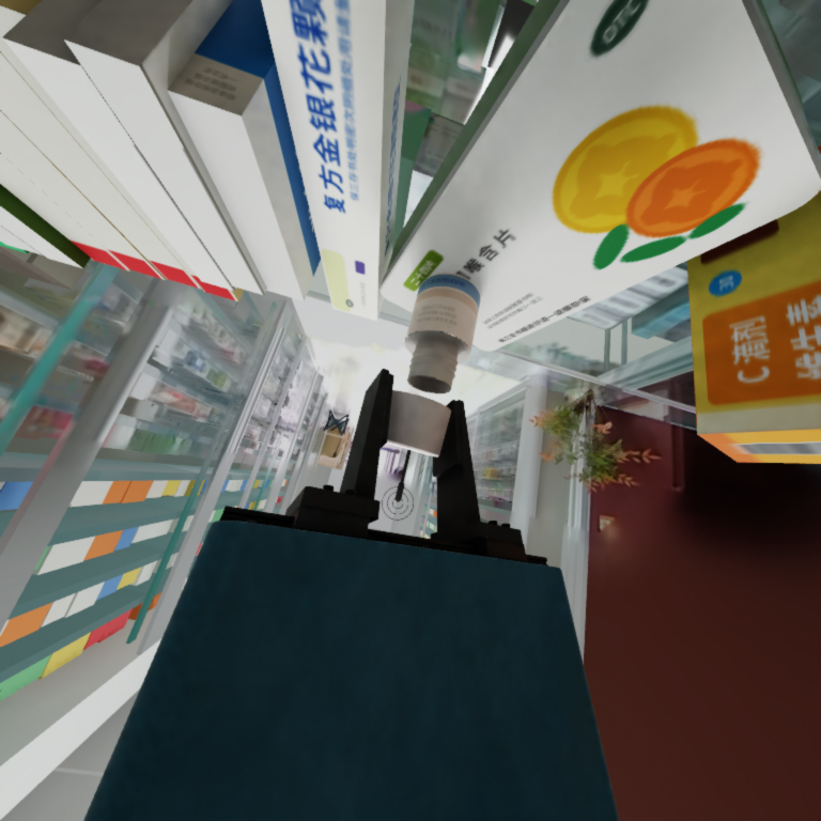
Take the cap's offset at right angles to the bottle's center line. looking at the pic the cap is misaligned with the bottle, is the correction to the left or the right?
to the right
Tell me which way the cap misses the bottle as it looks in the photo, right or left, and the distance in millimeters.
Left, 4.7 millimeters
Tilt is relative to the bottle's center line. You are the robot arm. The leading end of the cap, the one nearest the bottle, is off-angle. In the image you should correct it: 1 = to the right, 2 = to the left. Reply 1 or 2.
2
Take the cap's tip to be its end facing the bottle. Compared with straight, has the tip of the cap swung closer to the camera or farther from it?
closer
